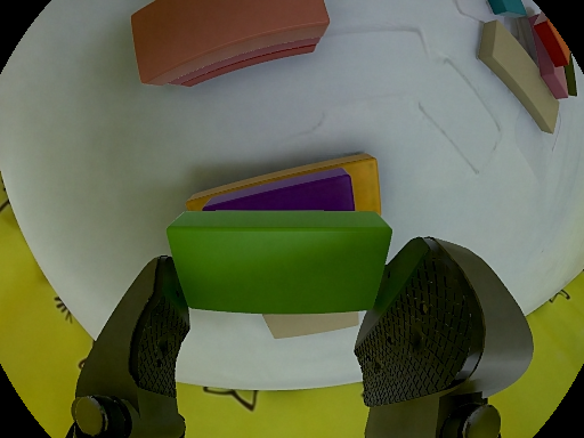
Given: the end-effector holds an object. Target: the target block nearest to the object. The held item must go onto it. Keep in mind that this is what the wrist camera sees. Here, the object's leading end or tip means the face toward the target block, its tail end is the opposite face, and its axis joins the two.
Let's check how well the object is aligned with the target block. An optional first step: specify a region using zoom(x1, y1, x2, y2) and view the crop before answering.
zoom(130, 80, 410, 360)
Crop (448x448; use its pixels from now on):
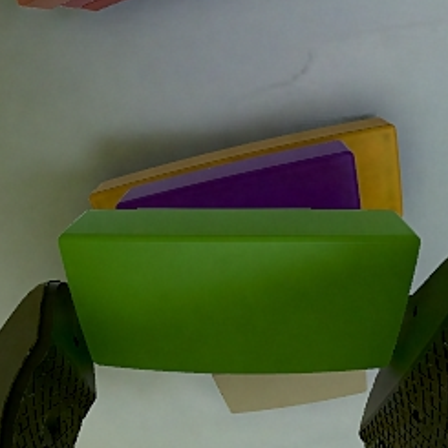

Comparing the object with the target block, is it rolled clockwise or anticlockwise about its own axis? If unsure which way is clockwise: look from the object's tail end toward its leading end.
clockwise

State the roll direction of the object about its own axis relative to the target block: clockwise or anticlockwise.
clockwise

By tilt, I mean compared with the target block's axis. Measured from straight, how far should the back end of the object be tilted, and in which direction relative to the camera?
3°, away from the camera

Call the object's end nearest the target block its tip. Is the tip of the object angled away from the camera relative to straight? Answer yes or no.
yes

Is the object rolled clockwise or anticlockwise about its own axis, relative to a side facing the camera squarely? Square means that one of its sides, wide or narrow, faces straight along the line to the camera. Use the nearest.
anticlockwise
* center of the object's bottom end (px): (239, 277)
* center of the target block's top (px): (242, 232)
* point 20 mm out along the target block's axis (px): (238, 280)
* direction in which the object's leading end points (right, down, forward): [-0.01, -0.39, 0.92]
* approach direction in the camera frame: [-0.01, -0.44, 0.90]
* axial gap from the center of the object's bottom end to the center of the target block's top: 20 mm
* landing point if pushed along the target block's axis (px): (242, 231)
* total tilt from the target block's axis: 3°
